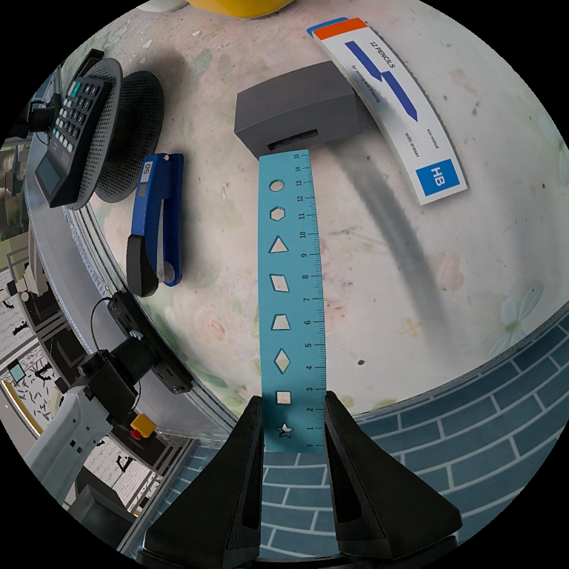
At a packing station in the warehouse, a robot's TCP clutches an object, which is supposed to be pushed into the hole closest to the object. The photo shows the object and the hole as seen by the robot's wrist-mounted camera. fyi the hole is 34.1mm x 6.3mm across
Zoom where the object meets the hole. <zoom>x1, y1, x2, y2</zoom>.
<zoom>170, 60, 420, 310</zoom>
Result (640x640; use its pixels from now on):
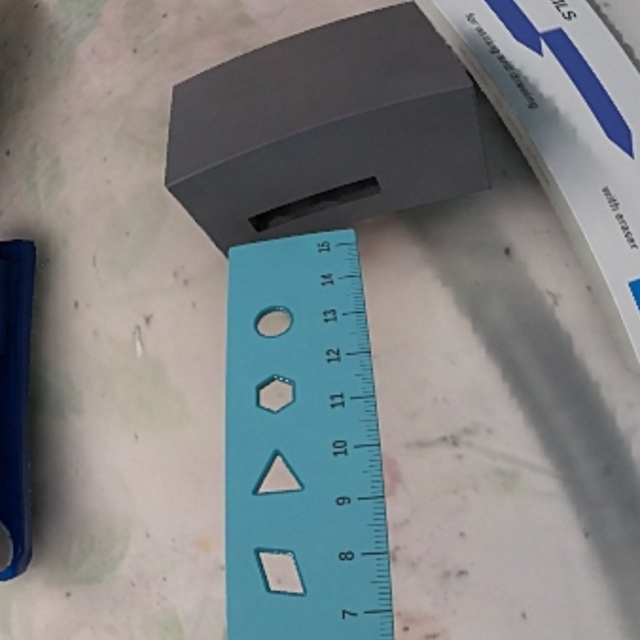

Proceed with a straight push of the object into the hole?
No. Swing the object's rear end 4 deg to the right, pivoting on its leading end. Turn it 11 deg anticlockwise, as seen from its rear end. Shift the object 6.6 mm to the right and 4.1 mm away from the viewer. Then slide it straight in.
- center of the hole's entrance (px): (314, 204)
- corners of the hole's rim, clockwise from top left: (246, 218), (375, 175), (382, 192), (257, 233)
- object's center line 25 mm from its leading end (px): (295, 322)
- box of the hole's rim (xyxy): [246, 175, 382, 233]
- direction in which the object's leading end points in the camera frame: [-0.03, -0.98, 0.17]
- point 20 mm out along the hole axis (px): (324, 258)
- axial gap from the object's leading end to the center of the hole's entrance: 15.9 mm
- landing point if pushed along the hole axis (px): (285, 196)
